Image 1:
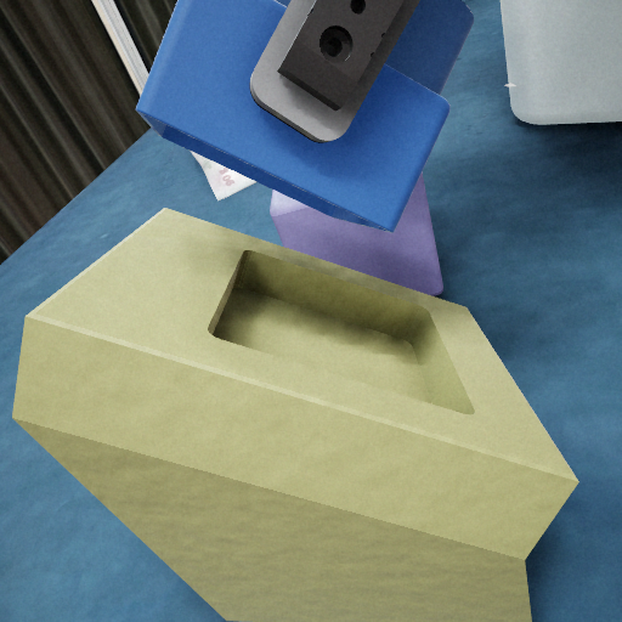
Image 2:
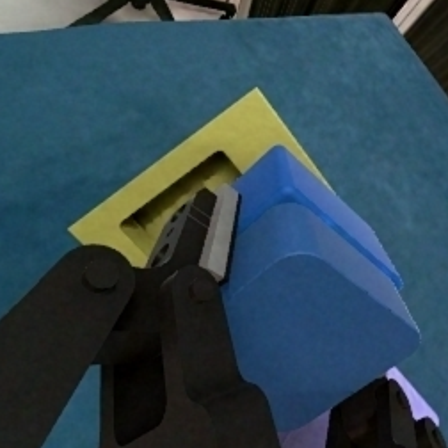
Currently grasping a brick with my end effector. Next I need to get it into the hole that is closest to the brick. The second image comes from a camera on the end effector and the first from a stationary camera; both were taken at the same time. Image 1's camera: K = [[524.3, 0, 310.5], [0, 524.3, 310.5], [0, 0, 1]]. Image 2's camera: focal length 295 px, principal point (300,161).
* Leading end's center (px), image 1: (259,178)
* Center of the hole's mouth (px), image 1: (341,318)
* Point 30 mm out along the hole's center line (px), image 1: (380,219)
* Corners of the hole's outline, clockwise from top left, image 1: (245,248), (427,307), (478,418), (204,334)
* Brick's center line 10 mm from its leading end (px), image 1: (274,143)
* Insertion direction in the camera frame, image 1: [-0.32, 0.87, 0.38]
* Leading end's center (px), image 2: (276,236)
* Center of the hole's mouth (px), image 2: (210,235)
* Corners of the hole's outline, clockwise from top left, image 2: (116,225), (220,147), (298,244), (202,314)
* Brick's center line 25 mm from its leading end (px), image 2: (282,282)
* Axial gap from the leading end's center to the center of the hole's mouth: 27.7 mm
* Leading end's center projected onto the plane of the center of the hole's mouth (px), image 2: (275,214)
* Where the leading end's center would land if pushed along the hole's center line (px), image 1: (233,268)
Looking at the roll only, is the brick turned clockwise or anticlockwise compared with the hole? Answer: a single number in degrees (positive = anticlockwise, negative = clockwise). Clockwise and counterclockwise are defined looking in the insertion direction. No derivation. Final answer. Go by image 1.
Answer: +8
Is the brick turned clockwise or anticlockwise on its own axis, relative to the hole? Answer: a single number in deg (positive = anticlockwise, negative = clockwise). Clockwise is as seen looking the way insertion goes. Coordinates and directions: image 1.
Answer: +8
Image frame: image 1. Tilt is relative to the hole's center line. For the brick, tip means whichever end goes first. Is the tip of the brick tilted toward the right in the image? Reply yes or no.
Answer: no
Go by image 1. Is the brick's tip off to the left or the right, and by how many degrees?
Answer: The left, 5°
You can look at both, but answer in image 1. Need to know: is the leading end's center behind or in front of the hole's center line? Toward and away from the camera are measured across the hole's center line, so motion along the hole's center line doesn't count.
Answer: Behind
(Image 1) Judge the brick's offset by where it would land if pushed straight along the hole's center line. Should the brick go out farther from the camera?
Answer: No
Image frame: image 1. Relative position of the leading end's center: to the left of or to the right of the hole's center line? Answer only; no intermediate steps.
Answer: Left
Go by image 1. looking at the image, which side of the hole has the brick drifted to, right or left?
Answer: left
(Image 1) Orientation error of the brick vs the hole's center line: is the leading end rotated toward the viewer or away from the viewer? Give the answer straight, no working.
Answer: Toward
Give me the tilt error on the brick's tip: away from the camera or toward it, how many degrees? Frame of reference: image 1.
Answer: Toward the camera, 15°
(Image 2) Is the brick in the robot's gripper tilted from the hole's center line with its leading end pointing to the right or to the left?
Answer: Left
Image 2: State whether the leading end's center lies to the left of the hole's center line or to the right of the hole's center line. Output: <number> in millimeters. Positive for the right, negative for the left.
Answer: +30.4
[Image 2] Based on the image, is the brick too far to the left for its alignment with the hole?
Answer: No
